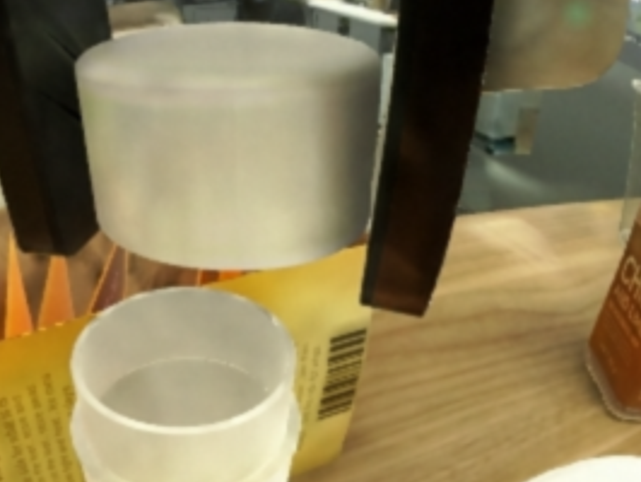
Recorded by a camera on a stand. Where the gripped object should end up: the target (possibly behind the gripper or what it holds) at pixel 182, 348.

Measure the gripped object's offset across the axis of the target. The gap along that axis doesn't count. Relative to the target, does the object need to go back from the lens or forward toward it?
Forward toward the lens, 6.2 mm.
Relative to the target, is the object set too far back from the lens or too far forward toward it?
Too far back from the lens, 6.2 mm.
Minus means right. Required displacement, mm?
6.8 mm
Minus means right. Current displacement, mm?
-6.8 mm
